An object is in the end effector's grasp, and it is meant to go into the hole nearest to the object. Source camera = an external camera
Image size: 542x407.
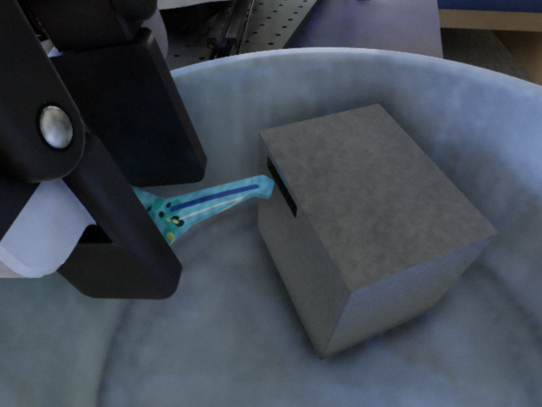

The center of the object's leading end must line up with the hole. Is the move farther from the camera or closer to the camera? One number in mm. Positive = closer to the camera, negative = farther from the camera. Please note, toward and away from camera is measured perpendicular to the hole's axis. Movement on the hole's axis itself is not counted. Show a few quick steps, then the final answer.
Leading end at (273,181), hole at (281,185)
Gap along the axis ≈ 1.4 mm
Pushed straight in, it lands at (277,180)
Its miss has a component of 1.7 px farther from the camera
Scale that way ≈ 1.05 px/mm
Offset = 1.7 / 1.05 = 1.6 mm
Final answer: 1.6

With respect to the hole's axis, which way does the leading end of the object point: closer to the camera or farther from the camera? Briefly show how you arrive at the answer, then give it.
If it were straight, the object would be seen about 74° from end-on
It's seen about 67° from end-on
Its tail end leans 74 - 67 = 7° closer to the camera, so its leading end points farther from the camera
Final answer: farther

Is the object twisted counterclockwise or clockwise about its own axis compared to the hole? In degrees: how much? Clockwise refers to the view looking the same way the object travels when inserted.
clockwise, 1°

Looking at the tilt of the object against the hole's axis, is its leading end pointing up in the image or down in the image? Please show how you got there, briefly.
Leading end at (273,181)
30 mm back along its center line: (166,215)
If it were straight, that would be at (164,211)
The difference has a component of 4.5 px down in the image
At about 3.99 px/mm, that's 4.5 / 3.99 = 1.1 mm
Its tail end leans asin(1.1 / 30) = 2° that way, so its leading end points up in the image
Final answer: up
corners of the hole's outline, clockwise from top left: (267,154), (297,207), (295,218), (267,166)
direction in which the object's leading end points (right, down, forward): [0.86, -0.30, 0.42]
